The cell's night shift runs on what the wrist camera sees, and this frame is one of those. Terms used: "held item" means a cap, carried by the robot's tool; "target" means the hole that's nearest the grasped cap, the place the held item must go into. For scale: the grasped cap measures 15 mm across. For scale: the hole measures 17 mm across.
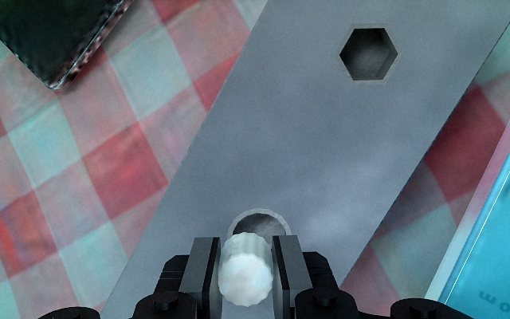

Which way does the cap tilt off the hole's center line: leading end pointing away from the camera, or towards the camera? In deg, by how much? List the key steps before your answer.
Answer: If it were straight, the cap would be seen about 23° from end-on
It's seen about 19° from end-on
Its tail end leans 23 - 19 = 4° towards the camera, so its leading end points away from the camera
Answer: Away, 4 degrees

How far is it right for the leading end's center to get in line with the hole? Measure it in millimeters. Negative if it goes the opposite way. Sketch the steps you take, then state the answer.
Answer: Leading end at x=246, y=256, hole at x=259, y=239
Gap along the axis ≈ 14.3 mm
Pushed straight in, it lands at x=247, y=238
Its miss has a component of 11.8 px left
Scale that way ≈ 3.19 px/mm
Offset = 11.8 / 3.19 = 3.7 mm
Answer: 3.7

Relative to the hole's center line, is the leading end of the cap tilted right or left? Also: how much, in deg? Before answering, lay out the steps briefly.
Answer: Leading end at x=246, y=256
10 mm back along its center line: x=245, y=269
If it were straight, that would be at x=245, y=271
The difference has a component of 0.3 px right
At about 3.69 px/mm, that's 0.3 / 3.69 = 0.1 mm
Its tail end leans asin(0.1 / 10) = 1° that way, so its leading end points left
Answer: Left, 1 degree

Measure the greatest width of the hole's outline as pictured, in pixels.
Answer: 55 px

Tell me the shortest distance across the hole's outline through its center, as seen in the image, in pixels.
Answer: 51 px

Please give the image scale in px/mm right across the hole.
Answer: 3.2

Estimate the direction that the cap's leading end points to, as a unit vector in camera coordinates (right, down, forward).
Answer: [0.00, -0.16, 0.99]

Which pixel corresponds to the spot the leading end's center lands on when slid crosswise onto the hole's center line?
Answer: x=259, y=257

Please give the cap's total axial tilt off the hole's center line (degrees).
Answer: 4 degrees
